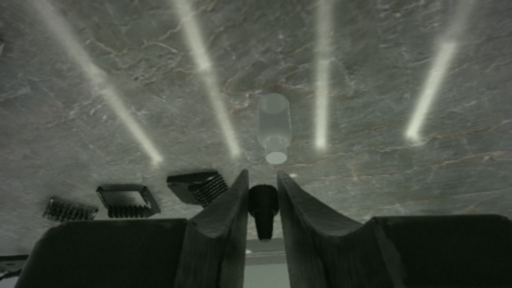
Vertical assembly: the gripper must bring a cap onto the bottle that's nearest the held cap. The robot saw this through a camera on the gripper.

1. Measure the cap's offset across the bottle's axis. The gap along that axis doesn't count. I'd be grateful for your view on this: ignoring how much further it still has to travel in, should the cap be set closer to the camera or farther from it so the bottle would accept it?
closer
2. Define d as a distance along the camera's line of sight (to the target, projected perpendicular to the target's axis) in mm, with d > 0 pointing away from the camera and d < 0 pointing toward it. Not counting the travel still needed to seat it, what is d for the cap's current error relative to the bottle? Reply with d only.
3.0
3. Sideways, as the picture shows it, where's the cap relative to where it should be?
Too far left
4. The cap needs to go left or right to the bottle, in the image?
Right
